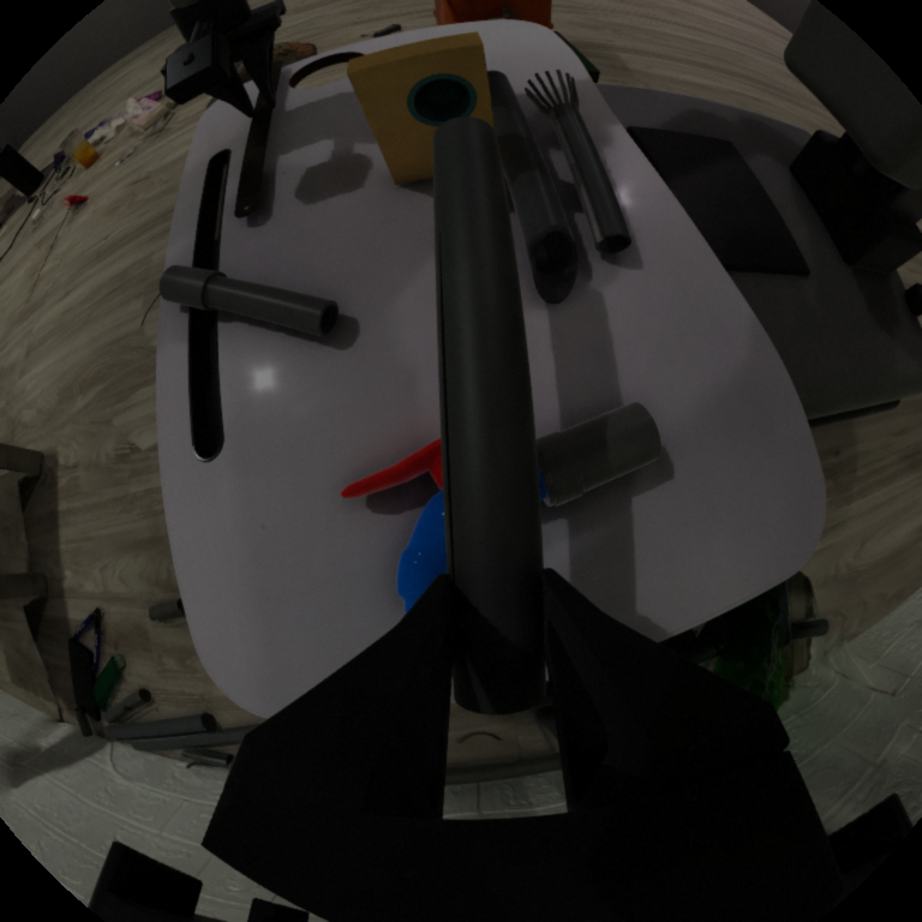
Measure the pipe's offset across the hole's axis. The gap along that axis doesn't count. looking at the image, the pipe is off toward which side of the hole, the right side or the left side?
the right side

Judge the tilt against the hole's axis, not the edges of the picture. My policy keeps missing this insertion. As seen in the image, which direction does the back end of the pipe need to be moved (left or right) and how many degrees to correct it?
Right, 3 degrees

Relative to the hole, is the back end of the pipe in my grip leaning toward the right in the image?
No

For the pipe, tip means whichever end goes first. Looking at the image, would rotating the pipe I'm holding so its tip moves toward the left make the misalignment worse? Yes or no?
No

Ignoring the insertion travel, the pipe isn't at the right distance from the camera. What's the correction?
Move it farther from the camera.
